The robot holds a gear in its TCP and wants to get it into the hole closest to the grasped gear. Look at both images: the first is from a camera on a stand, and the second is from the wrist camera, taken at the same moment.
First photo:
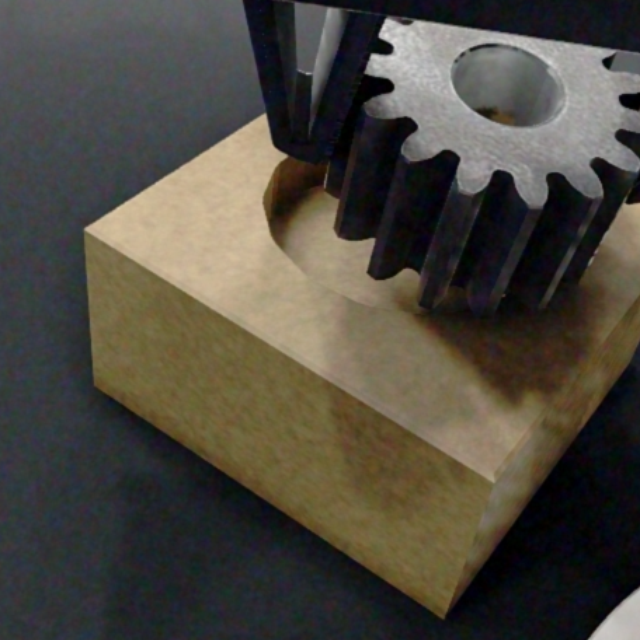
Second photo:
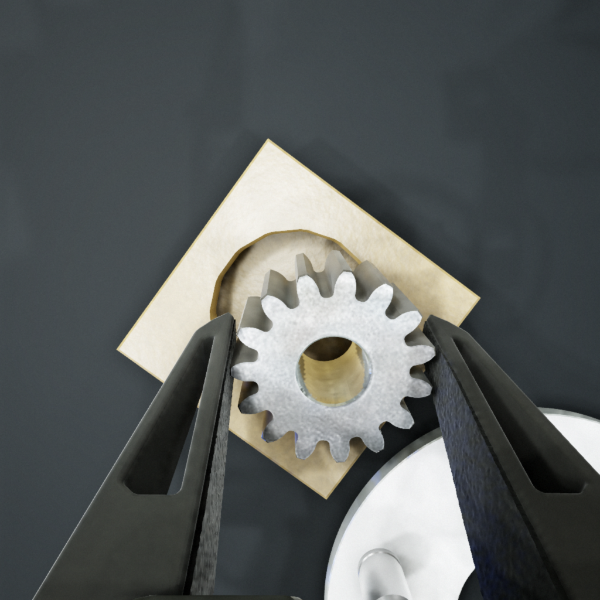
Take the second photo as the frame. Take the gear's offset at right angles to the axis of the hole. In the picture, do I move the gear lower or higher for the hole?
Move it higher in the picture.

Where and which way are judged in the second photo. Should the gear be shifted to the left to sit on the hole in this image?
Yes

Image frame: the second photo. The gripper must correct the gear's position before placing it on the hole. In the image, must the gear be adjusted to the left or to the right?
To the left

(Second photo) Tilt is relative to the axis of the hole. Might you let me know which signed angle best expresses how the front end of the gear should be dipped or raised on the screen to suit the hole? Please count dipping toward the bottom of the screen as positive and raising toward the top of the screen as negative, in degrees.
+10°

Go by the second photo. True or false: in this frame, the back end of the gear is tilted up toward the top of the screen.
False
